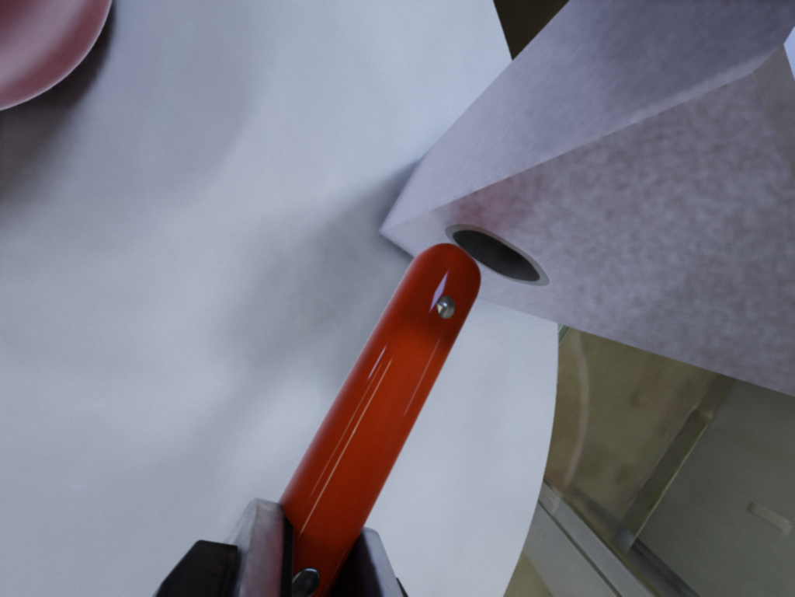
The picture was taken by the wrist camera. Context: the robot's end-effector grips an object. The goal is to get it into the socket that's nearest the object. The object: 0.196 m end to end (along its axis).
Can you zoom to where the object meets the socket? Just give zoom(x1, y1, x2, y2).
zoom(260, 150, 600, 490)
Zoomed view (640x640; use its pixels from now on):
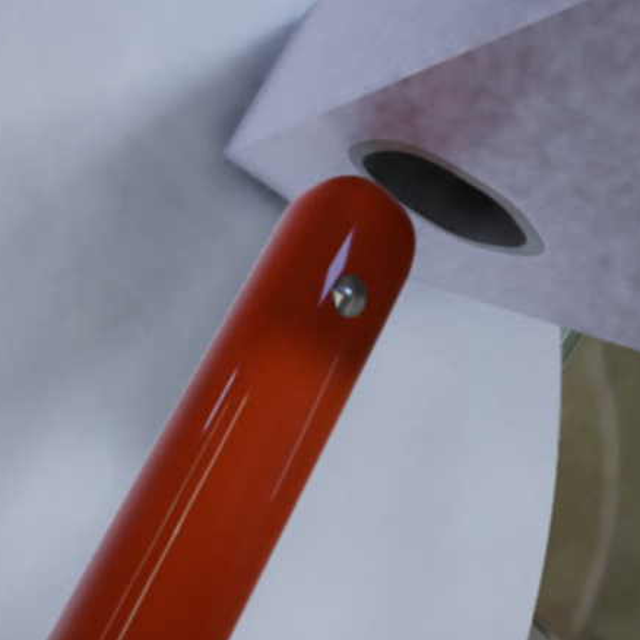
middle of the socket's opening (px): (440, 202)
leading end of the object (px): (372, 193)
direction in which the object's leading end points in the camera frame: [0.49, -0.83, 0.27]
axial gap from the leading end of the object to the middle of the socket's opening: 3 mm
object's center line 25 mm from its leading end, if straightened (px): (279, 351)
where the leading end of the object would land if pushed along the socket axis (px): (385, 172)

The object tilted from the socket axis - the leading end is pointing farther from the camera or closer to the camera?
farther

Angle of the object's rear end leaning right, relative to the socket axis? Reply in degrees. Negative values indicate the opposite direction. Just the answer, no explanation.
3

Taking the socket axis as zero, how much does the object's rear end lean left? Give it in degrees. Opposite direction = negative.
-3
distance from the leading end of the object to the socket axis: 8 mm
